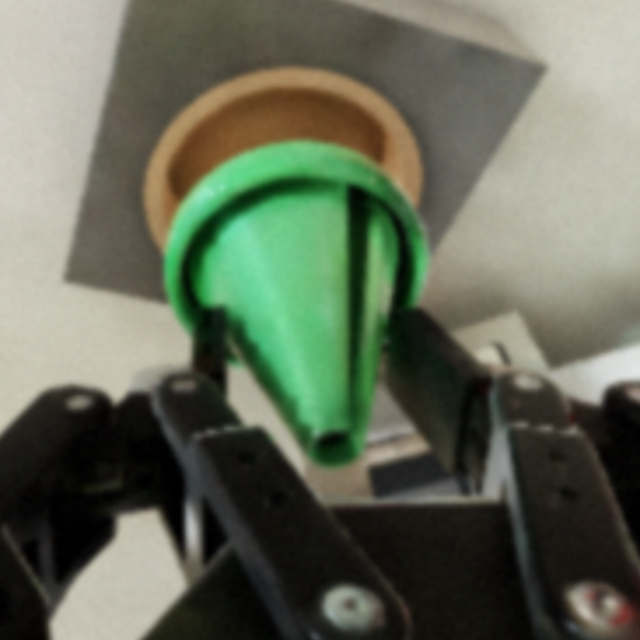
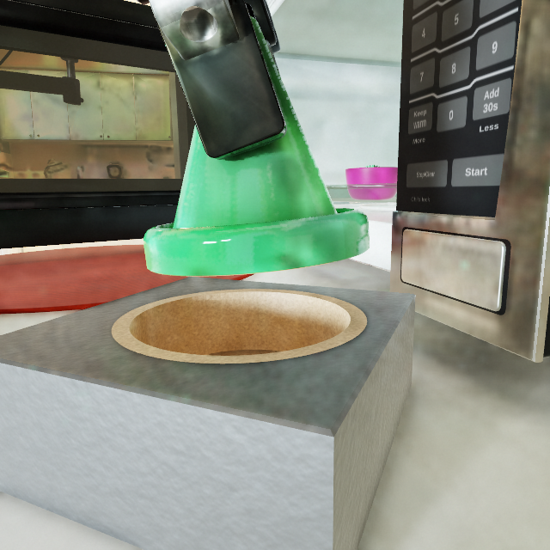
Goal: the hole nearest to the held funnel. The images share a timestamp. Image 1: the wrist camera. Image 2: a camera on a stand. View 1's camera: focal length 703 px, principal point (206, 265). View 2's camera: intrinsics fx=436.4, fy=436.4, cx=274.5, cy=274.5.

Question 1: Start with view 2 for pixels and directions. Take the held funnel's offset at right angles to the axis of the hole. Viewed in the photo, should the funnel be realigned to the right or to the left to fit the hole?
Left

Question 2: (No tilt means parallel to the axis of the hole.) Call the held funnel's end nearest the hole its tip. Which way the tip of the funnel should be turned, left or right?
It should be turned to the left.

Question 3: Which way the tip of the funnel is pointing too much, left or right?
It points too much to the right.

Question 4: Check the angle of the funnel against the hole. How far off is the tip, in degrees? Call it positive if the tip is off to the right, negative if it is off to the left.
+4°
